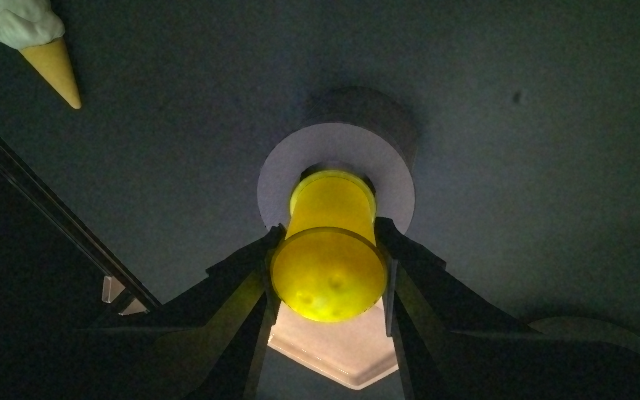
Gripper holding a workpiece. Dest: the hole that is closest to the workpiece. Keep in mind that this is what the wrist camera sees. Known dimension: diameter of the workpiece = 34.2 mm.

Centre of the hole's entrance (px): (333, 202)
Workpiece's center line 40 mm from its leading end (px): (328, 275)
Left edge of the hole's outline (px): (291, 192)
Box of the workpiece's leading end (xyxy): [290, 169, 375, 244]
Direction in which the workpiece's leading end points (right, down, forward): [0.07, -0.45, 0.89]
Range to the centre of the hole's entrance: 12.8 cm
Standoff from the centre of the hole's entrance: 5.5 mm
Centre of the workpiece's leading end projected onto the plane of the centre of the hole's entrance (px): (333, 203)
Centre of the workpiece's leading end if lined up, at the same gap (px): (331, 208)

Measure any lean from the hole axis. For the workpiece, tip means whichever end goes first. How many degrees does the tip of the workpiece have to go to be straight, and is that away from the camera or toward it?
3°, away from the camera

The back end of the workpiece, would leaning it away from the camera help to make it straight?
No

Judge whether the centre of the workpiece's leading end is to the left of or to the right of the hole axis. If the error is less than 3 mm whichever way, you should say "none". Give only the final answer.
none

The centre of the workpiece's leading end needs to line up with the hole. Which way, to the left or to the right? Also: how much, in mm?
Left, 0.3 mm

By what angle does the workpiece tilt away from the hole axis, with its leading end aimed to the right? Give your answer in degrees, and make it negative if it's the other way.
-5
